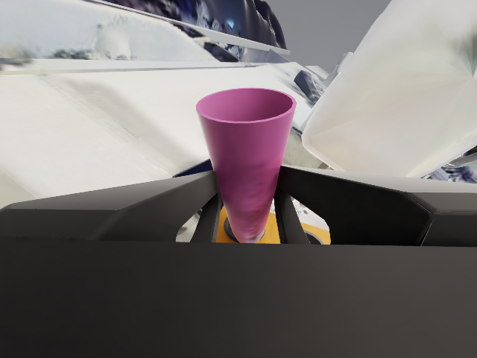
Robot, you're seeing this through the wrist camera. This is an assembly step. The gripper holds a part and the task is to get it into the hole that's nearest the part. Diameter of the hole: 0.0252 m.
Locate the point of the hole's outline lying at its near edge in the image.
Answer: (241, 241)

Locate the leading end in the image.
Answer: (248, 233)

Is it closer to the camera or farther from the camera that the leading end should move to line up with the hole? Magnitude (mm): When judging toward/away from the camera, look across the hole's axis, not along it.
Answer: 8 mm farther

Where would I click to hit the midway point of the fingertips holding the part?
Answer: (247, 178)

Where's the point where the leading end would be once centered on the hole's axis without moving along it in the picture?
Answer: (245, 222)

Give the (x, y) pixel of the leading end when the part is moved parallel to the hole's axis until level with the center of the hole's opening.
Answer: (247, 237)

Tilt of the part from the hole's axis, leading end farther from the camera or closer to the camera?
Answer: farther

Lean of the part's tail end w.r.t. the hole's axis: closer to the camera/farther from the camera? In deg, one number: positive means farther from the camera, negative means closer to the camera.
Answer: -5.9

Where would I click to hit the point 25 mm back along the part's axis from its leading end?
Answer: (248, 208)

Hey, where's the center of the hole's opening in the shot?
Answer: (244, 226)

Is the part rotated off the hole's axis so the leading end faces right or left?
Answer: right

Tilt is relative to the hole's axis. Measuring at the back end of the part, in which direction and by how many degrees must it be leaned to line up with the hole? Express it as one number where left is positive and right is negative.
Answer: -7.3°

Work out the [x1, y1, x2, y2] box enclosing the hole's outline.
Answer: [226, 212, 262, 241]

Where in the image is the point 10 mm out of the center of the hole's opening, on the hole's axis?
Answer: (246, 216)
